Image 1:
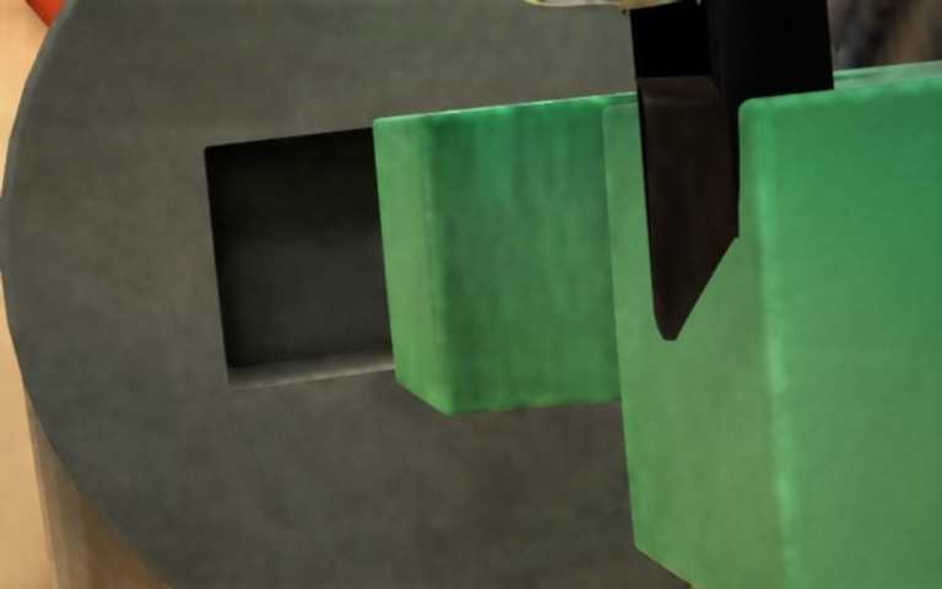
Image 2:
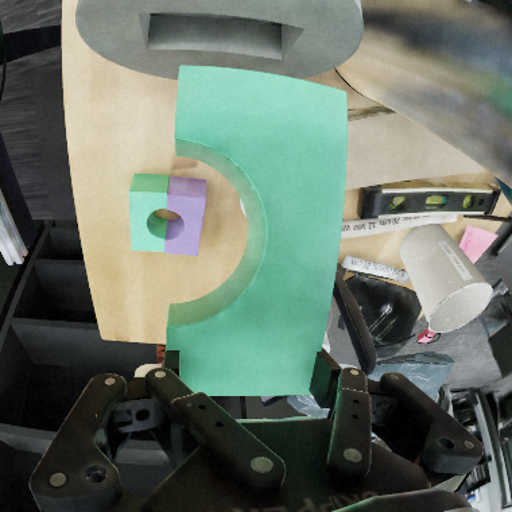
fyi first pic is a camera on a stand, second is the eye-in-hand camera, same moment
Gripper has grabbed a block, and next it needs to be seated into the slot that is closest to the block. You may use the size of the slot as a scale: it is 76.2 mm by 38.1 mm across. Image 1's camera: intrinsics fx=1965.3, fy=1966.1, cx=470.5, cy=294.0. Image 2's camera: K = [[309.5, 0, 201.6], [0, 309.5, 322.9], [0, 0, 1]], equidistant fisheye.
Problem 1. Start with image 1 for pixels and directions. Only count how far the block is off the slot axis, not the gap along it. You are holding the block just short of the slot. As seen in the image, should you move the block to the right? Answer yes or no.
No

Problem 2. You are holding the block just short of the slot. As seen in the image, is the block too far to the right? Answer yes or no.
Yes

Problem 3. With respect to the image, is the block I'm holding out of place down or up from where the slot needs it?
up

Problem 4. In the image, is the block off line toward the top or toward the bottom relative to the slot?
Toward the top

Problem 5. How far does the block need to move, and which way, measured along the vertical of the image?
4.0 mm toward the bottom
